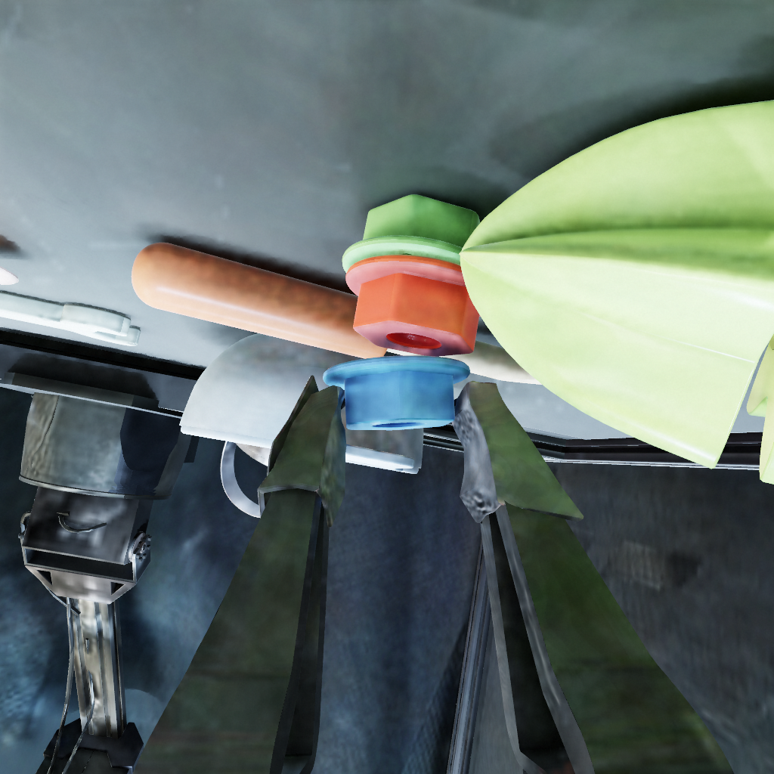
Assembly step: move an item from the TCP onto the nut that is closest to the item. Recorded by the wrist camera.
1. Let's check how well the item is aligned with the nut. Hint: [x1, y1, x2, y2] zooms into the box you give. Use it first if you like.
[260, 210, 530, 480]
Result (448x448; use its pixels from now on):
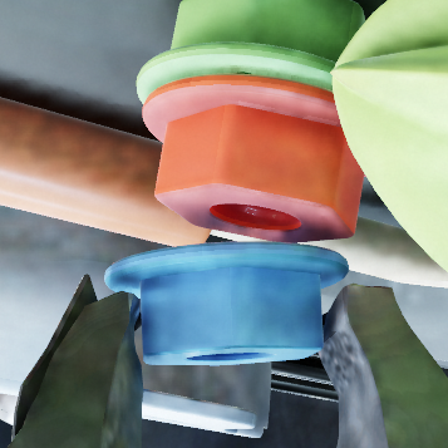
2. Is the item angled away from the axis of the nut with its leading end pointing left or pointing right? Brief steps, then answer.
Leading end at (226, 266)
10 mm back along its center line: (229, 335)
If it were straight, that would be at (214, 334)
The difference has a component of 14.8 px right
At about 7.09 px/mm, that's 14.8 / 7.09 = 2.1 mm
Its tail end leans asin(2.1 / 10) = 12° that way, so its leading end points left
Answer: left
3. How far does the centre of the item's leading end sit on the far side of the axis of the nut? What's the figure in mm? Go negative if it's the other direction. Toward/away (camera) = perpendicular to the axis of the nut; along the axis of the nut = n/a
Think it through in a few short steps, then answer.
Leading end at (226, 266), nut at (255, 218)
Gap along the axis ≈ 5.2 mm
Pushed straight on, it lands at (232, 230)
Its miss has a component of 16.0 px away from the camera
Scale that way ≈ 1.7 px/mm
Offset = 16.0 / 1.7 = 9.4 mm
Answer: 9.4
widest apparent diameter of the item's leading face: 244 px
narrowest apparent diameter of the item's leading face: 48 px
